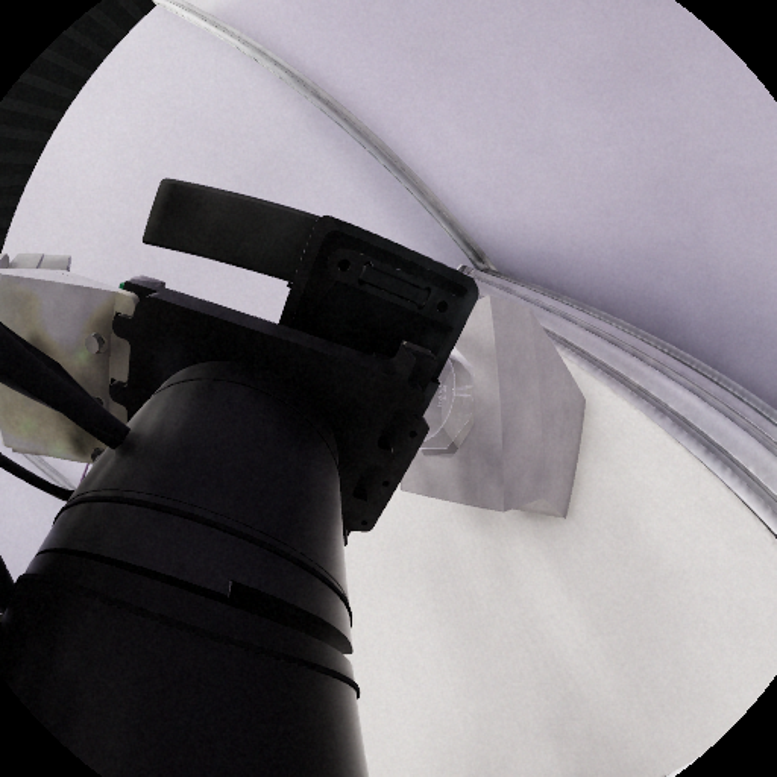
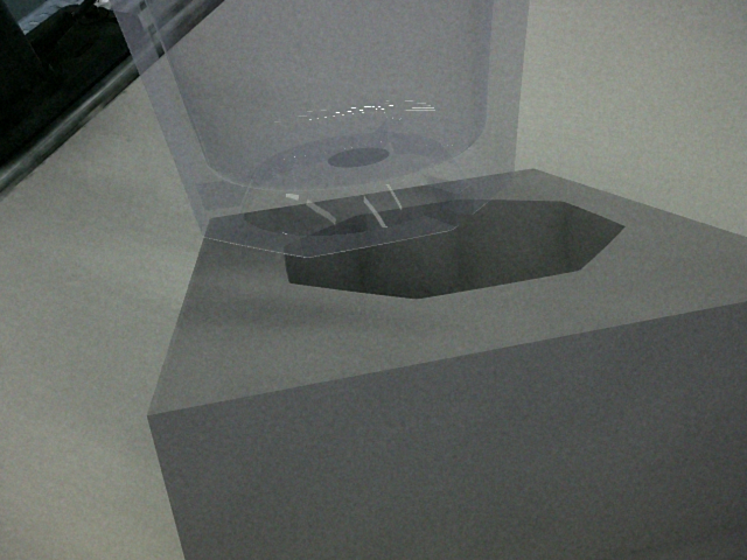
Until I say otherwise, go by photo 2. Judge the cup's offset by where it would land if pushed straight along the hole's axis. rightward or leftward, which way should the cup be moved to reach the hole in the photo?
rightward

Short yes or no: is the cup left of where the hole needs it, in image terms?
Yes

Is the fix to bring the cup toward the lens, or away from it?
Away from the lens, 6 mm.

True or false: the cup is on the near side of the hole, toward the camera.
True

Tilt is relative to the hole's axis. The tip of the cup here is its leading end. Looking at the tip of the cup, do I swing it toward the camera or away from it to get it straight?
Toward

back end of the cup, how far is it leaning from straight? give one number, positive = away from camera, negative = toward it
-9°

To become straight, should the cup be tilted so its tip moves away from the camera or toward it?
It should be tilted so its tip moves toward the camera.
